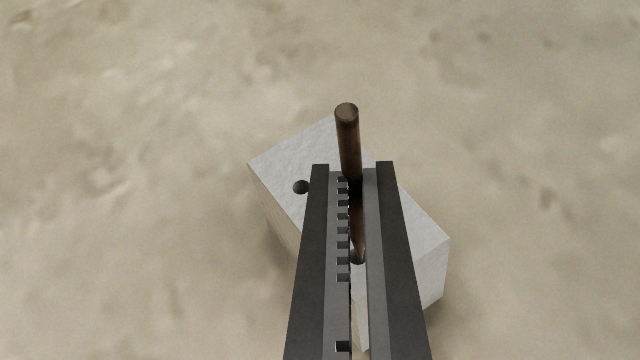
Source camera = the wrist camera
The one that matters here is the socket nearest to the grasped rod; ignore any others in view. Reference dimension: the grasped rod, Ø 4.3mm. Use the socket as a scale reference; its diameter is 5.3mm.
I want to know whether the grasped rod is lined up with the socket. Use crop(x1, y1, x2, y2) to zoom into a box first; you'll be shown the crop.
crop(320, 180, 430, 290)
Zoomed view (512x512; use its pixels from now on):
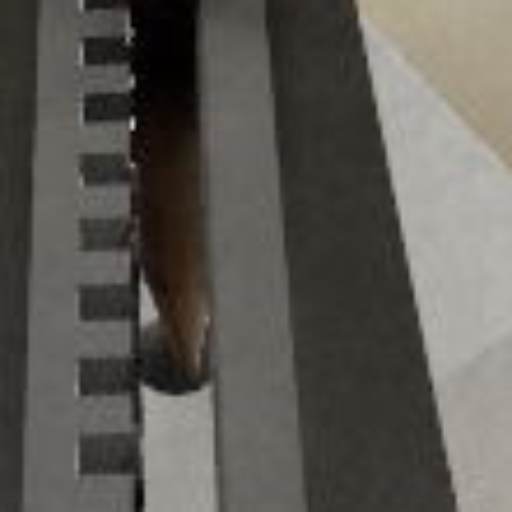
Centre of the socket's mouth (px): (176, 354)
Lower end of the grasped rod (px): (189, 375)
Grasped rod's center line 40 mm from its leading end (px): (155, 19)
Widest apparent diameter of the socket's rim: 92 px
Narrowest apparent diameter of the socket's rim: 80 px
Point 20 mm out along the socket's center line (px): (155, 173)
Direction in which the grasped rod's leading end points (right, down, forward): [0.10, 0.52, 0.85]
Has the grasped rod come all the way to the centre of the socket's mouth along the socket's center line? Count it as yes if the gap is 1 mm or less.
Yes
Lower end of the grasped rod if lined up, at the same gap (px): (176, 352)
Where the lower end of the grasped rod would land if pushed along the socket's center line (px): (189, 377)
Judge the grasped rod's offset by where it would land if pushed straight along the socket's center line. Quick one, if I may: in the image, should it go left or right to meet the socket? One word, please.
left
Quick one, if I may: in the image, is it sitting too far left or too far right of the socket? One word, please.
right
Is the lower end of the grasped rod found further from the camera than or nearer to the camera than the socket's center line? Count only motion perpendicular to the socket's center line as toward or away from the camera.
Nearer
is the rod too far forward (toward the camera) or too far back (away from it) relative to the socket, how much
too far forward, 2 mm
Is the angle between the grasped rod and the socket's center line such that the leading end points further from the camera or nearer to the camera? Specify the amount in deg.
Further, 4°
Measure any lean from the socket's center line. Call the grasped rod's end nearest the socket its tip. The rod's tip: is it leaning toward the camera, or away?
away
